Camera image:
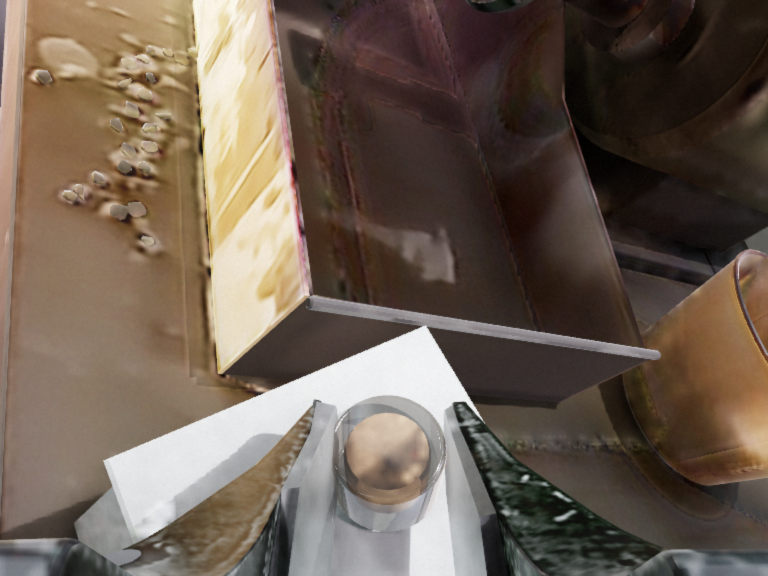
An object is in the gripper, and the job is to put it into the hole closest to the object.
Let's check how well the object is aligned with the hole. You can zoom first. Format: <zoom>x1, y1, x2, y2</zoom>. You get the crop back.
<zoom>230, 256, 550, 576</zoom>
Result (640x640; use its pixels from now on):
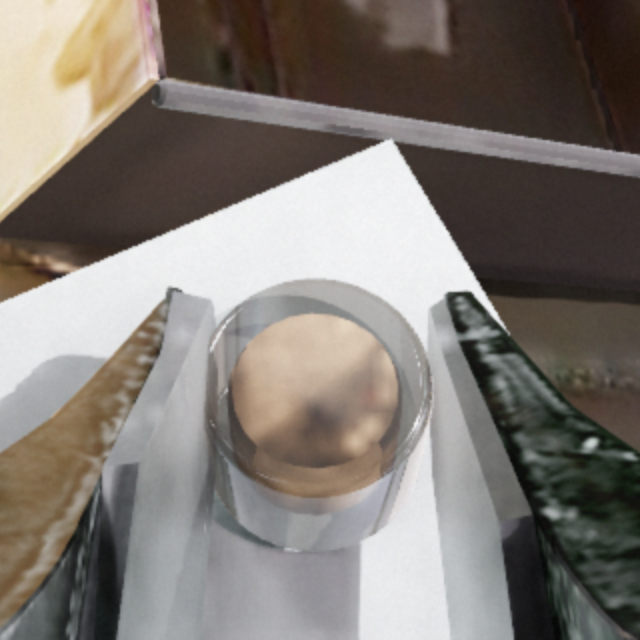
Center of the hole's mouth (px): (292, 416)
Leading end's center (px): (313, 443)
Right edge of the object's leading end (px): (422, 441)
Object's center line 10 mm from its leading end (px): (314, 406)
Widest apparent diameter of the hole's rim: 261 px
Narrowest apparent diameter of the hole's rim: 247 px
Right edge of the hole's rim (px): (417, 423)
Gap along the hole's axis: 3.7 mm
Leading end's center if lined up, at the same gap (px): (298, 407)
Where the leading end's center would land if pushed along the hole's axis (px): (307, 452)

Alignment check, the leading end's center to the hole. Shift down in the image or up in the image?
Up

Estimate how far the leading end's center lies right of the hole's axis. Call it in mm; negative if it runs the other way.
1.7

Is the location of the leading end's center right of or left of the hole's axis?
Right

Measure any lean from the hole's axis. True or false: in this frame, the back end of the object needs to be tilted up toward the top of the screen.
False
